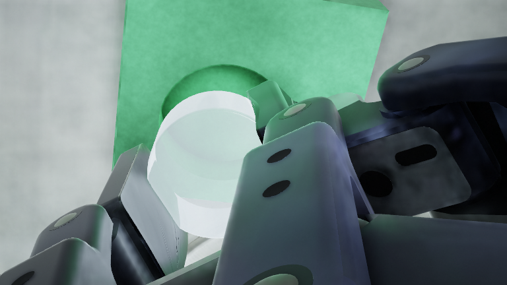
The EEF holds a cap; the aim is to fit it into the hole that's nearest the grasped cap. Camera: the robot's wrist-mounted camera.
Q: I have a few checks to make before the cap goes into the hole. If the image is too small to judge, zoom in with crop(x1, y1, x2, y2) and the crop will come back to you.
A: crop(80, 10, 330, 260)
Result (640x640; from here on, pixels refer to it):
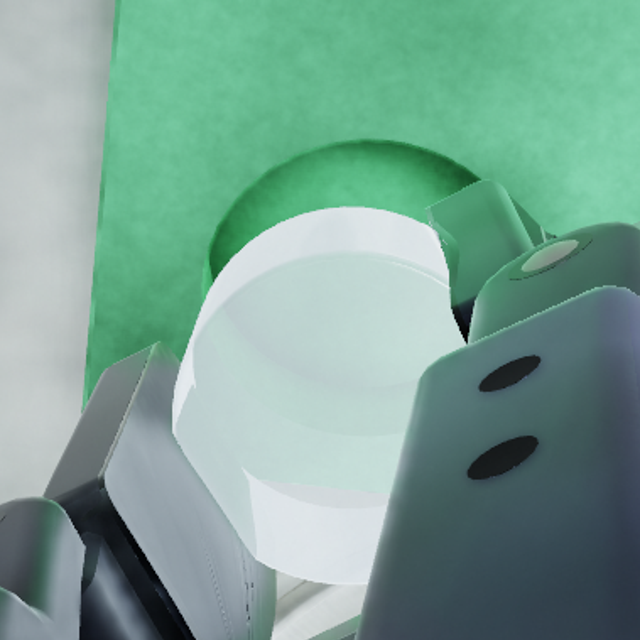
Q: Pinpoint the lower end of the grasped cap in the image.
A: [351, 362]
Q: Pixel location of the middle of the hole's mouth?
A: [368, 295]
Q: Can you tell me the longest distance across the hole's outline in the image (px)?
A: 330 px
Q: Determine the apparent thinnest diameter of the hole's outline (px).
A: 295 px
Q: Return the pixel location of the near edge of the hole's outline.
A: [360, 139]
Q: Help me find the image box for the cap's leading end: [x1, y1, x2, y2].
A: [193, 207, 509, 508]
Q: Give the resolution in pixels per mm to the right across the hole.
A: 9.8
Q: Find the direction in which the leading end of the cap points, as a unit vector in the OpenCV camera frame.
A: [-0.06, -0.28, 0.96]
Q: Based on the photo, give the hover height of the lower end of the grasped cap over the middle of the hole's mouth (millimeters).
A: 15 mm
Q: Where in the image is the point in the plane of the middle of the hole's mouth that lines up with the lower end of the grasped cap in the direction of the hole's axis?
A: [349, 293]
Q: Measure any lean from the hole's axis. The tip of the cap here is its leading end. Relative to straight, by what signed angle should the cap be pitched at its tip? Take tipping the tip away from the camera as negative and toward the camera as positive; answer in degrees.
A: +11°
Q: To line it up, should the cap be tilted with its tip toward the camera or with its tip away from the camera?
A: Tilt it 11° with its tip toward the camera.
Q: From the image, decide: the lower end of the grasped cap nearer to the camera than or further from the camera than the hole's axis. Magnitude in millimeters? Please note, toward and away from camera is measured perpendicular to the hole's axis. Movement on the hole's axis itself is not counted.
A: 0 mm
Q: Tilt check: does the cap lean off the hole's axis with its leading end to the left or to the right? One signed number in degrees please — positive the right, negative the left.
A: +1
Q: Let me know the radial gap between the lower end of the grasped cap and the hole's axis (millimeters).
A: 2 mm
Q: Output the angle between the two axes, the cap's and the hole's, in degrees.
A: 11°
